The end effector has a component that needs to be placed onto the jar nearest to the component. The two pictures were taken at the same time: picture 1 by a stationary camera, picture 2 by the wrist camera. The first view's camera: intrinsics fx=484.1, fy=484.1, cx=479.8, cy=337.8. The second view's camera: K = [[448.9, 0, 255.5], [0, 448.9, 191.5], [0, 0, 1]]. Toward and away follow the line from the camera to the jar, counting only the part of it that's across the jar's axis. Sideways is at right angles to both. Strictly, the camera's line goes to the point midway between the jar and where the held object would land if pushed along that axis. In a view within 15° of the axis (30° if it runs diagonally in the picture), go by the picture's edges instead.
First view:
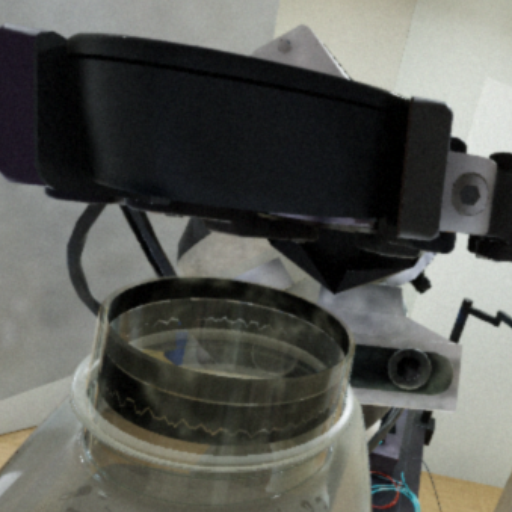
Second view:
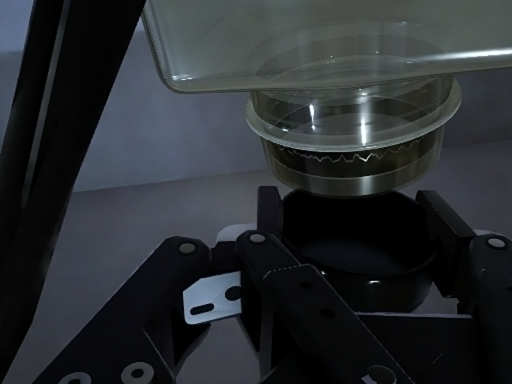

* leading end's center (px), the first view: (268, 191)
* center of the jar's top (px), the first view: (242, 321)
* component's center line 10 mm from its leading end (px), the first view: (268, 135)
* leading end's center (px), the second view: (356, 220)
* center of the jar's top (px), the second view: (350, 148)
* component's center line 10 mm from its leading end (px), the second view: (352, 244)
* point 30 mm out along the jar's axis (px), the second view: (353, 228)
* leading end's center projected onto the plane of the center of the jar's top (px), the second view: (353, 144)
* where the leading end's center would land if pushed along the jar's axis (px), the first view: (244, 327)
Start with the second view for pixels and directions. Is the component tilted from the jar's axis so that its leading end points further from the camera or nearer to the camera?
further
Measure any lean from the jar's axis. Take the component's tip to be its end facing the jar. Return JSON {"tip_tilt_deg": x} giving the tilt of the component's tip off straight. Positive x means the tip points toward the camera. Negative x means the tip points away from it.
{"tip_tilt_deg": -5}
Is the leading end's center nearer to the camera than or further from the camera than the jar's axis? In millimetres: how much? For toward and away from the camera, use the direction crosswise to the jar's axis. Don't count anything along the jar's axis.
2.7 mm further
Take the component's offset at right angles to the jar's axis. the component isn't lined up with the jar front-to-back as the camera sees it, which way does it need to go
forward, toward the camera
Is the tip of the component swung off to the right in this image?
Yes.
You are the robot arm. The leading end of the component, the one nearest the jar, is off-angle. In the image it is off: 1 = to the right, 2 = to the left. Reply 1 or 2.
1
